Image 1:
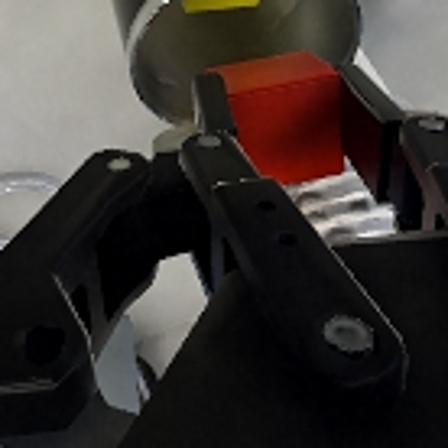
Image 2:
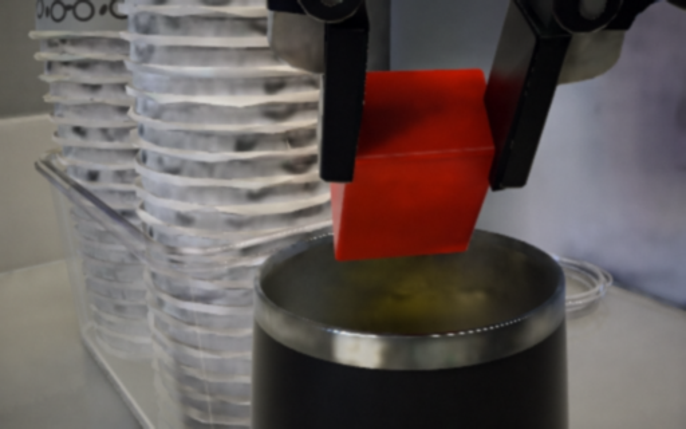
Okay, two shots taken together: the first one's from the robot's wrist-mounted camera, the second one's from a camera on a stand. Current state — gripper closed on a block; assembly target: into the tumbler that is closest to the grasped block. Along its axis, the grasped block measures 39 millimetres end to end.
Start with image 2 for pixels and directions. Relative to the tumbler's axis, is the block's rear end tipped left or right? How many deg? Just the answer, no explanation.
Right, 8°
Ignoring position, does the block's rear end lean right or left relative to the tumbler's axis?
Right
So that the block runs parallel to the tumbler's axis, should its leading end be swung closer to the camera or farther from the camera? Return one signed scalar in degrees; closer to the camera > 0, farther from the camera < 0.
27
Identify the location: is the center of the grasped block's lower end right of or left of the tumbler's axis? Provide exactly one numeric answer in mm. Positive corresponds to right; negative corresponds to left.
-3
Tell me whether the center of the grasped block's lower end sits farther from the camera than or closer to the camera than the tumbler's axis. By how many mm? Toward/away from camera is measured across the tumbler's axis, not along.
Farther, 9 mm
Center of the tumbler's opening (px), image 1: (247, 57)
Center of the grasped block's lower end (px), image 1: (257, 100)
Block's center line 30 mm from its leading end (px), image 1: (277, 135)
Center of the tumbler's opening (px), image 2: (406, 270)
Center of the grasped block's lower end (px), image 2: (395, 217)
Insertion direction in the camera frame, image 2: [0.03, 0.96, 0.29]
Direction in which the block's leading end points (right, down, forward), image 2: [-0.09, 0.71, 0.70]
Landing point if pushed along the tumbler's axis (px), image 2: (395, 258)
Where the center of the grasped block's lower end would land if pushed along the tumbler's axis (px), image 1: (249, 75)
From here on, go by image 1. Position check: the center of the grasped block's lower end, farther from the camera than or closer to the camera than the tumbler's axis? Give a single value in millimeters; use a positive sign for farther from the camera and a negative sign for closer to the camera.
9
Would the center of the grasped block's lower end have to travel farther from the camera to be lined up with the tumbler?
No
